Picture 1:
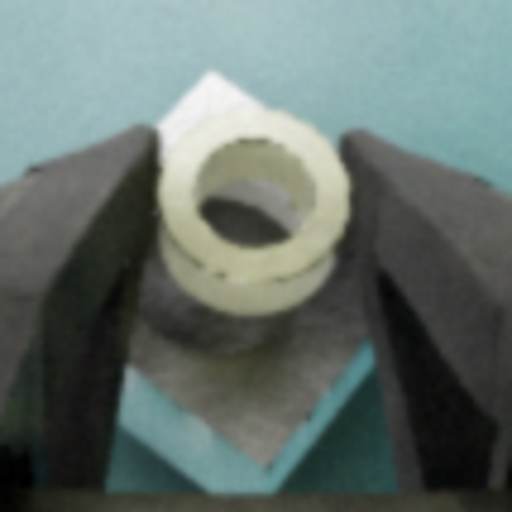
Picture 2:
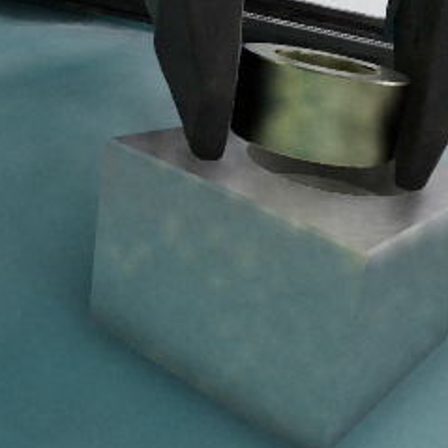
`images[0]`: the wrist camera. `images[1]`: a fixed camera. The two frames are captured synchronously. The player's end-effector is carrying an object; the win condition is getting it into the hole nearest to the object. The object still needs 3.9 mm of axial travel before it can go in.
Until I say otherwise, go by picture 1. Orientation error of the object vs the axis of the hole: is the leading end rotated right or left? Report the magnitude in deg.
0 degrees
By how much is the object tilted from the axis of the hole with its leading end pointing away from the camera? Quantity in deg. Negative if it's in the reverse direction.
2
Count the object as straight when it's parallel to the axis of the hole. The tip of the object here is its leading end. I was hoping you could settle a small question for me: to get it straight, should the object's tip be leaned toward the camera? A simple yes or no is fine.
Yes
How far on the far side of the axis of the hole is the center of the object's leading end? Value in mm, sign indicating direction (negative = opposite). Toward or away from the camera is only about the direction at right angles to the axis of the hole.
3.5
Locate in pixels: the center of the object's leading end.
x=249, y=229
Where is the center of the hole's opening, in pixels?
x=216, y=260
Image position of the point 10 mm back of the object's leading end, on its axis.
x=254, y=198
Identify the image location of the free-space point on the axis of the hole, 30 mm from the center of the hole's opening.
x=227, y=153
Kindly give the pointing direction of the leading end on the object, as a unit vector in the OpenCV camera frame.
[-0.04, 0.54, 0.84]
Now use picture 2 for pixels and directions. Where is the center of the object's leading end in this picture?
x=311, y=140
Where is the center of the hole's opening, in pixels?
x=332, y=162
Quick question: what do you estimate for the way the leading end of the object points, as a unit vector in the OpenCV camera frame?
[-0.20, 0.93, 0.30]
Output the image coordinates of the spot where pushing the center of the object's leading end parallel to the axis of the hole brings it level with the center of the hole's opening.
x=306, y=164
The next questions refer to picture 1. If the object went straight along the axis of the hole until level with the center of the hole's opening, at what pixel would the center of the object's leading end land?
x=247, y=242
